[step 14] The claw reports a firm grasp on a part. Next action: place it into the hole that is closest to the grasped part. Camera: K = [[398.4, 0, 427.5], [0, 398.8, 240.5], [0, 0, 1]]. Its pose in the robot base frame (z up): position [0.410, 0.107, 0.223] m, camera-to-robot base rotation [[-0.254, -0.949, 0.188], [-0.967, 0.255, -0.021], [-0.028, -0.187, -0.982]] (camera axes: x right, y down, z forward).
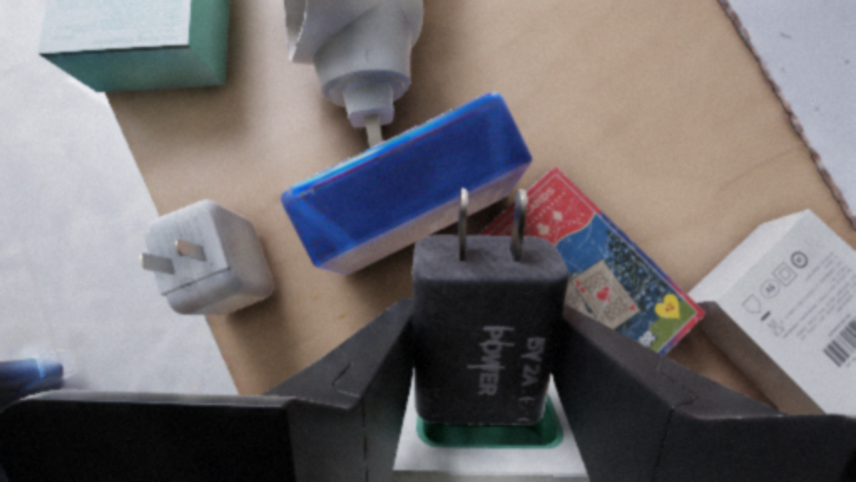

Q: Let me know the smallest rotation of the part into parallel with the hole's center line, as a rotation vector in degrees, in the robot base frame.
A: [2, 8, 1]
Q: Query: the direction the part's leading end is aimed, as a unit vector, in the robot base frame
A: [-0.76, 0.22, -0.61]
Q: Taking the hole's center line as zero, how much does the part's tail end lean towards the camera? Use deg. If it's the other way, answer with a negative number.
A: 8
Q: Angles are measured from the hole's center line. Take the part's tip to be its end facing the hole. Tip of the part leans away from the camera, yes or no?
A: Yes
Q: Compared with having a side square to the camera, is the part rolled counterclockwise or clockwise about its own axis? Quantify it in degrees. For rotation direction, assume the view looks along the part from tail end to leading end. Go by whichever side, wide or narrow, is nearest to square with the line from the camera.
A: 9° counterclockwise
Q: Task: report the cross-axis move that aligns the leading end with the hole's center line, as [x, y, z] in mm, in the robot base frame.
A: [-1.4, -2.6, 1.1]
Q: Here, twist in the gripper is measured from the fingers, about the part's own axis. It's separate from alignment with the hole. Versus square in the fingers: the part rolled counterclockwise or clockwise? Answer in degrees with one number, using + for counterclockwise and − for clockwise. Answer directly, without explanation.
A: 1
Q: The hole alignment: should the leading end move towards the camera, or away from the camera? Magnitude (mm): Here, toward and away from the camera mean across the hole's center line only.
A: 0.9 mm towards
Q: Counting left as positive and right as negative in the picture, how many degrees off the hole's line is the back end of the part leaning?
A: -2°
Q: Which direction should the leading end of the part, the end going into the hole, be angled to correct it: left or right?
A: right
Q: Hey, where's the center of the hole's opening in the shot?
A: [486, 412]
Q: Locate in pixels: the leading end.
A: [476, 393]
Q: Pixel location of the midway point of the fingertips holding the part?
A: [474, 318]
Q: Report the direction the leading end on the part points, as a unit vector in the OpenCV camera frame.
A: [0.00, 0.89, 0.45]
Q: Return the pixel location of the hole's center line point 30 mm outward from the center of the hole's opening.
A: [490, 319]
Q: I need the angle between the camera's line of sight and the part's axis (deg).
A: 43
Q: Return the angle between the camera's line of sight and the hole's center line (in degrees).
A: 49
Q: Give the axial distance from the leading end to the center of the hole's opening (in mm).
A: 5.3
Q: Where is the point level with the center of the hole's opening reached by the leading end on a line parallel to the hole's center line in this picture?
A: [476, 408]
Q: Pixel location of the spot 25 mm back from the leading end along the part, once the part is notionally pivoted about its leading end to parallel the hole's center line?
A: [479, 316]
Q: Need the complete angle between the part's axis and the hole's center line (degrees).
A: 8
